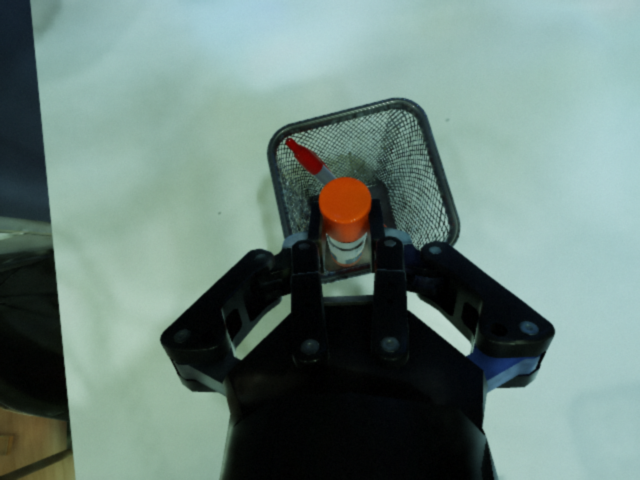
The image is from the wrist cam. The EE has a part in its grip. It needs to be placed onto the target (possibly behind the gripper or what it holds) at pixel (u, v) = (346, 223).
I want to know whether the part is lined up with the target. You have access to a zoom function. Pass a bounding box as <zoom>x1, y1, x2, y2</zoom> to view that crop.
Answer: <zoom>300, 180, 400, 280</zoom>
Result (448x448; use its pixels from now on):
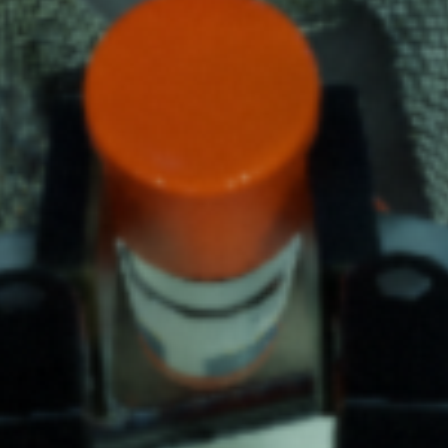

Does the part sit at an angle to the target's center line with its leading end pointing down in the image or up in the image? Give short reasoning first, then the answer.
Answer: Leading end at (206, 180)
20 mm back along its center line: (202, 106)
If it were straight, that would be at (206, 138)
The difference has a component of 32.8 px up in the image
At about 8.39 px/mm, that's 32.8 / 8.39 = 3.9 mm
Its top leans asin(3.9 / 20) = 11° that way, so its leading end points down in the image
Final answer: down

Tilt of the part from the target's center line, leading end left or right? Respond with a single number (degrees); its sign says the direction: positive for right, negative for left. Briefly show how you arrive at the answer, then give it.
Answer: Leading end at (206, 180)
20 mm back along its center line: (202, 106)
If it were straight, that would be at (206, 138)
The difference has a component of 4.0 px left
At about 8.72 px/mm, that's 4.0 / 8.72 = 0.5 mm
Its top leans asin(0.5 / 20) = 1° that way, so its leading end points right
Final answer: 1

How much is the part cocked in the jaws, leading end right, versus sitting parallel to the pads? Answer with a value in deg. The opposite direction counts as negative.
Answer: 0
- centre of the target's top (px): (208, 195)
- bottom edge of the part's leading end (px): (207, 280)
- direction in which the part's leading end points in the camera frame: [0.09, 0.38, 0.92]
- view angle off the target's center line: 14 degrees
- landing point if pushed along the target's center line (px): (206, 199)
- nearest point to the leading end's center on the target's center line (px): (208, 177)
